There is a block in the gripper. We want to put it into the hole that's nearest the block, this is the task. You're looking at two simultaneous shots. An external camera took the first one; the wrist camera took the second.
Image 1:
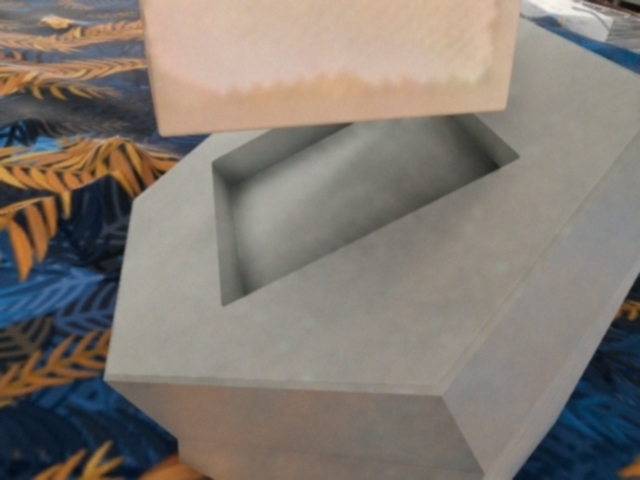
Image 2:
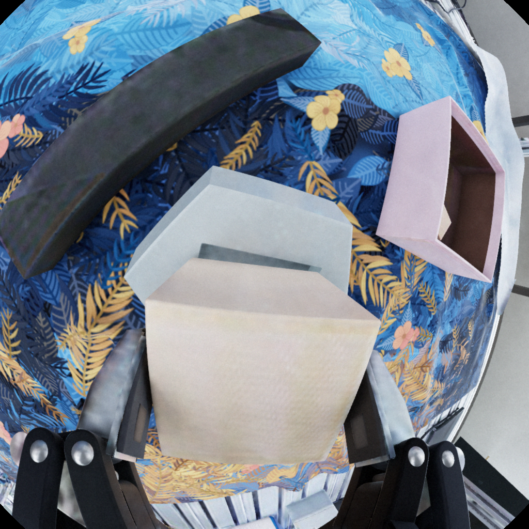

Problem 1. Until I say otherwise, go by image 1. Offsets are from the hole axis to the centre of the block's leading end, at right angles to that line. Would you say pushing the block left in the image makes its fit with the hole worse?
No
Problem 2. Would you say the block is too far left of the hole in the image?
No
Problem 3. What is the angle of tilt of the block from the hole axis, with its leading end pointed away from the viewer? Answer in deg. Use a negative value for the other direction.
-11
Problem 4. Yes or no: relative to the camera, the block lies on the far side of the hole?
Yes
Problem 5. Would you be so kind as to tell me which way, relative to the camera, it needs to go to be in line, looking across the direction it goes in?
Toward the camera
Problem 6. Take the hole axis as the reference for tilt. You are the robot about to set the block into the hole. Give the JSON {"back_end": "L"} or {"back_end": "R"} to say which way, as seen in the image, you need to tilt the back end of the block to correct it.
{"back_end": "L"}
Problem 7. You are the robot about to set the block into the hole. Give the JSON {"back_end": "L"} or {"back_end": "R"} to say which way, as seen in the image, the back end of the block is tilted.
{"back_end": "R"}
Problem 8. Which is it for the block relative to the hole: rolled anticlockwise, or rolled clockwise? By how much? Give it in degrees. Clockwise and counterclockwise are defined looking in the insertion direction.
Anticlockwise, 9 degrees
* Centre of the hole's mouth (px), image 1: (331, 159)
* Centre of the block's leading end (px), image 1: (300, 92)
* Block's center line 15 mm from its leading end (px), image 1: (299, 15)
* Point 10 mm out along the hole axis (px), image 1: (312, 124)
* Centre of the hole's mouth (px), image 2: (247, 300)
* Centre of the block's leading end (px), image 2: (248, 324)
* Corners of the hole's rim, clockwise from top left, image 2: (201, 242), (322, 268), (277, 336), (184, 325)
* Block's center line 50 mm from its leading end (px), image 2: (254, 392)
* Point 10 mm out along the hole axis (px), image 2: (248, 314)
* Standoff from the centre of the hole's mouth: 17 mm
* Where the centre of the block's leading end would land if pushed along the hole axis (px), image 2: (245, 298)
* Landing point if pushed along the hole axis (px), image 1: (333, 156)
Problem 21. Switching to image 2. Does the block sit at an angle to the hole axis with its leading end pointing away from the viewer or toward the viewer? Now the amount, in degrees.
Away, 29 degrees
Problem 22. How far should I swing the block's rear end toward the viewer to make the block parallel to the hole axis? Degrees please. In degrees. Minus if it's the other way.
-29
